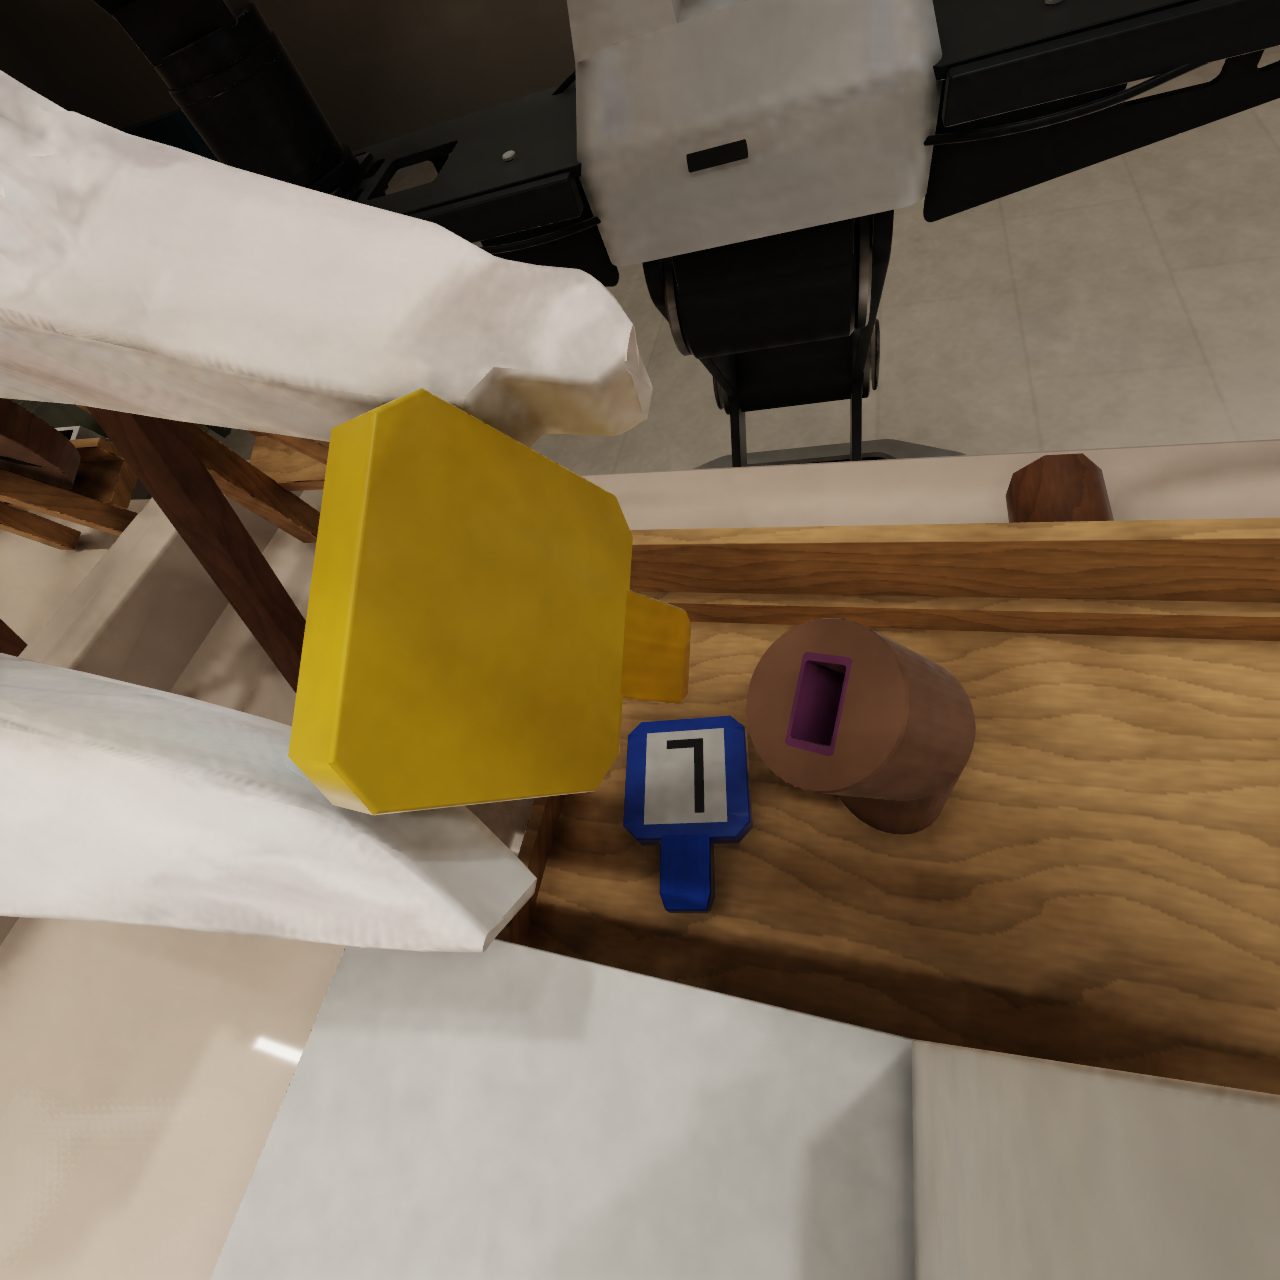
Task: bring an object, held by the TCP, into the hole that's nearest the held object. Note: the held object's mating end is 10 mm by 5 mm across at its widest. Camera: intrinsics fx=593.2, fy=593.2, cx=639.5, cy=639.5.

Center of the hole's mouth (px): (817, 702)
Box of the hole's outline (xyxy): [789, 659, 846, 747]
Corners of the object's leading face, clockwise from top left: (665, 620), (695, 618), (692, 700), (661, 699)
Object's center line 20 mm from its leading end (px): (555, 632)
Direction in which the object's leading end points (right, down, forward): [0.57, 0.14, 0.81]
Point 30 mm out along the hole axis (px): (672, 658)
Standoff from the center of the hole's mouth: 27.0 mm
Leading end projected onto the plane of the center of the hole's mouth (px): (805, 697)
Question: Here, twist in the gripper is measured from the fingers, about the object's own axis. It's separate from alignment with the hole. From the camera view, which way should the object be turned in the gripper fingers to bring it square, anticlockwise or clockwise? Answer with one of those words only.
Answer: clockwise
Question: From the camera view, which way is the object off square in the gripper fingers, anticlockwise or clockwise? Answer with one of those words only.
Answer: anticlockwise
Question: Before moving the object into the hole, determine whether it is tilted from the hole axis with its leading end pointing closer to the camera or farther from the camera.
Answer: Farther
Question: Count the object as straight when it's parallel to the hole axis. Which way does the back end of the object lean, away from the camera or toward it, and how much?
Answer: Toward the camera, 12 degrees.
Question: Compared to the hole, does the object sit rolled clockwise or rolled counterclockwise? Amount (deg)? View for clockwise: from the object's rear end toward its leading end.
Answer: 9° counterclockwise
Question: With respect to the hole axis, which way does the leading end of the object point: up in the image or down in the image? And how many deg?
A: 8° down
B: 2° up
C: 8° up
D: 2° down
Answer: B
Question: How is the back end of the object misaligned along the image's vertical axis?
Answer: Tilted down
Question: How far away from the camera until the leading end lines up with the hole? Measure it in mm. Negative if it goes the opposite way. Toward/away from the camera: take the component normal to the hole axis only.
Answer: -2.1
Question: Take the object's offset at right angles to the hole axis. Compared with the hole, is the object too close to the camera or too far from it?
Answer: Too far
